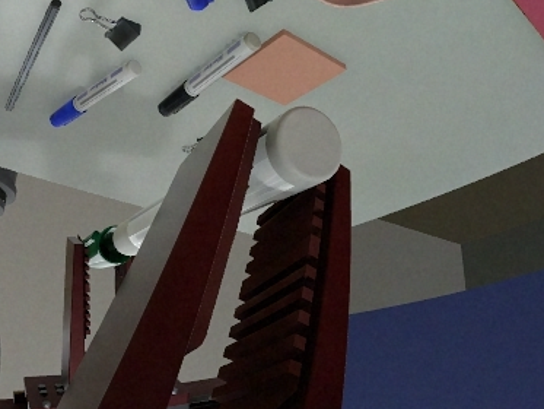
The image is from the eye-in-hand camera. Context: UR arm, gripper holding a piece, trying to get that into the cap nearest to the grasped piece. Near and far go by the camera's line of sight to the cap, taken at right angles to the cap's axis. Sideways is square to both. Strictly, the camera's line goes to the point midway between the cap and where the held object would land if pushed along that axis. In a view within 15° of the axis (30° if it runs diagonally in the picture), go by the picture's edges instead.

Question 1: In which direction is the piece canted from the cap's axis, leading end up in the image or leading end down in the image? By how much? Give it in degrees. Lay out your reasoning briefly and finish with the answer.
Leading end at [129, 238]
50 mm back along its center line: [171, 217]
If it were straight, that would be at [172, 214]
The difference has a component of 2.1 px down in the image
At about 3.42 px/mm, that's 2.1 / 3.42 = 0.6 mm
Its back end leans asin(0.6 / 50) = 1° that way, so its leading end points up in the image
Final answer: Up, 1°
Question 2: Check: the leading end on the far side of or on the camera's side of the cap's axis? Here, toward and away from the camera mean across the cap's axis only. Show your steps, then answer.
Leading end at [129, 238], cap at [116, 244]
Gap along the axis ≈ 13.2 mm
Pushed straight in, it lands at [121, 243]
Its miss has a component of 4.7 px away from the camera
Scale that way ≈ 2.37 px/mm
Offset = 4.7 / 2.37 = 2.0 mm
Final answer: Far side
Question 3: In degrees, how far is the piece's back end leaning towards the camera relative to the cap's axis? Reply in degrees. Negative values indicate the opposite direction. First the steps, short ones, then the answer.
Leading end at [129, 238]
50 mm back along its center line: [171, 217]
If it were straight, that would be at [172, 214]
The difference has a component of 2.8 px towards the camera
At about 3.18 px/mm, that's 2.8 / 3.18 = 0.9 mm
Its back end leans asin(0.9 / 50) = 1° that way, so its leading end points away from the camera
Final answer: 1
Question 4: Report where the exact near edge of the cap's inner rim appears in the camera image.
[101, 252]
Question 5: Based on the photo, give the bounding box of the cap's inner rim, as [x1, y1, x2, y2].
[99, 227, 133, 262]
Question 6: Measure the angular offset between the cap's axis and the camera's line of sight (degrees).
15°
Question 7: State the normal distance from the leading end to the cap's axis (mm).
2.0 mm
